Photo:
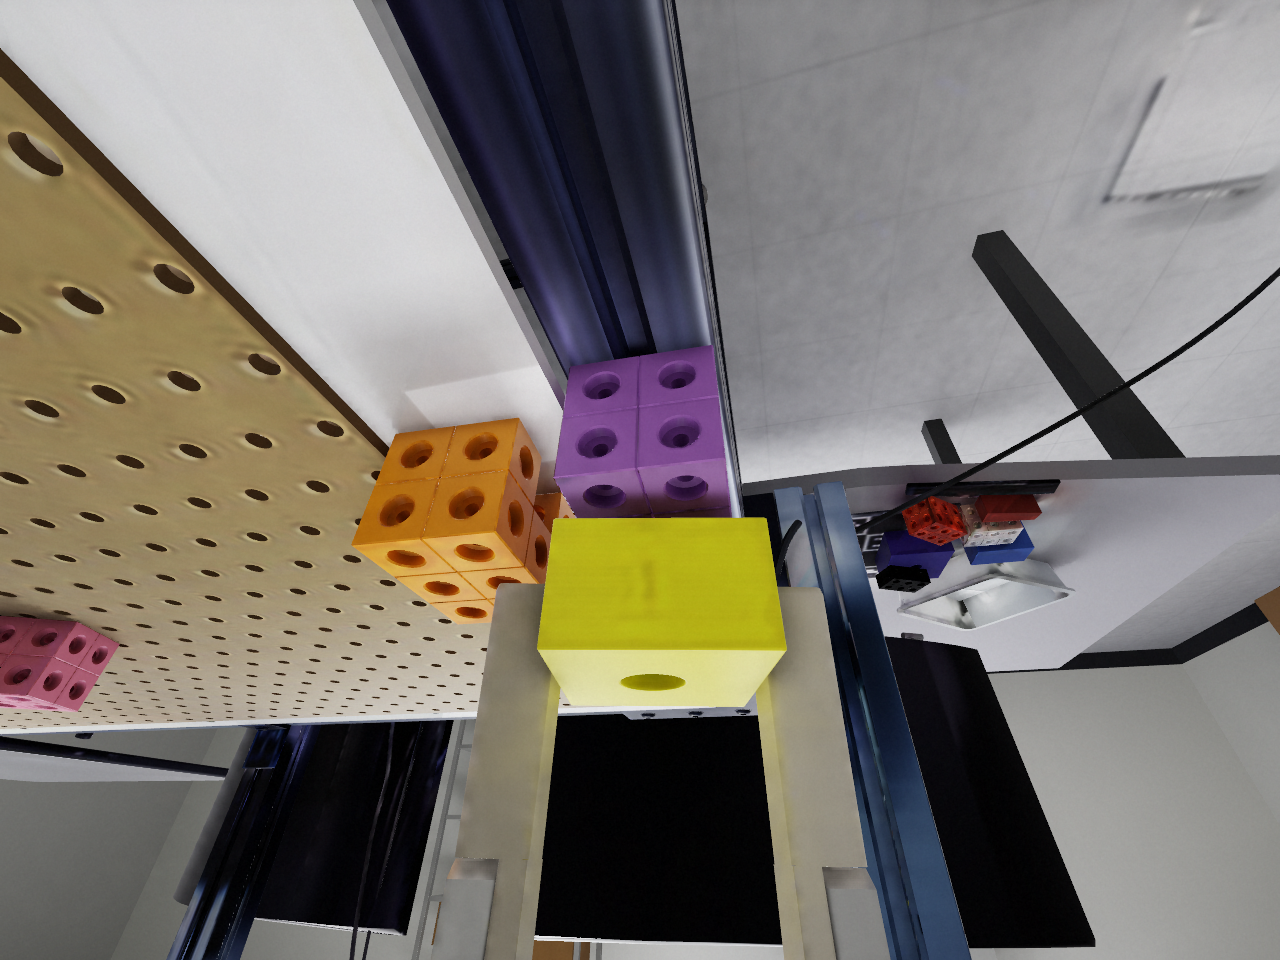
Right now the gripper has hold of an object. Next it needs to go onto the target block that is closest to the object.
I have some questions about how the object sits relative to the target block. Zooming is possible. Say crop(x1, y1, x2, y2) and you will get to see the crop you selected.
crop(460, 410, 860, 810)
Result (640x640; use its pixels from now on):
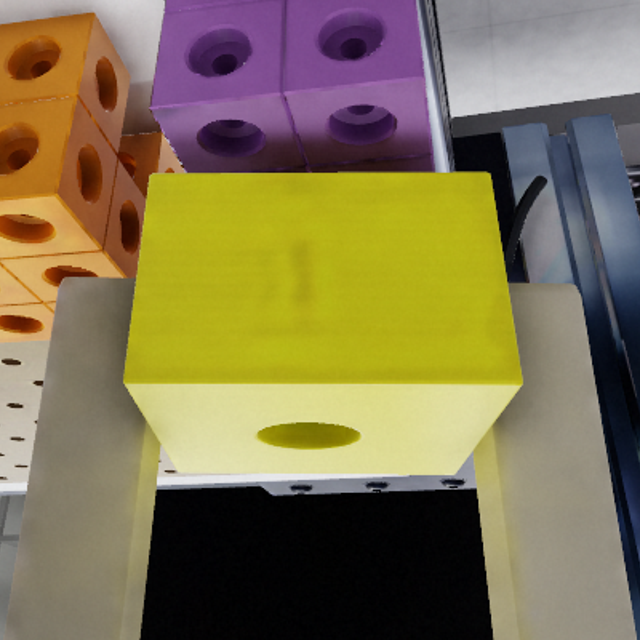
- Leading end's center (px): (317, 251)
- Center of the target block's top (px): (317, 196)
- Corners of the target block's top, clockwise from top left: (145, 109), (426, 76), (446, 261), (244, 277)
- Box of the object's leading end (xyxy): [148, 170, 491, 310]
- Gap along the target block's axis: 9.3 mm
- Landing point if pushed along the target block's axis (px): (316, 203)
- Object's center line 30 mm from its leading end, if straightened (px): (318, 436)
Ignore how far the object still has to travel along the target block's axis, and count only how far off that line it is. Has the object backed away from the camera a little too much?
Yes
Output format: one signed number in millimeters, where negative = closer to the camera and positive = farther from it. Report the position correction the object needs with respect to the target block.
-2.3
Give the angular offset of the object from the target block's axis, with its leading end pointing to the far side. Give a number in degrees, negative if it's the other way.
-1
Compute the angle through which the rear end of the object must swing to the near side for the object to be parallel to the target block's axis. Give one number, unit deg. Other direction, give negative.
1
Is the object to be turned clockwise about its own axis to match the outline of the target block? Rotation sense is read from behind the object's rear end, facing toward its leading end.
No
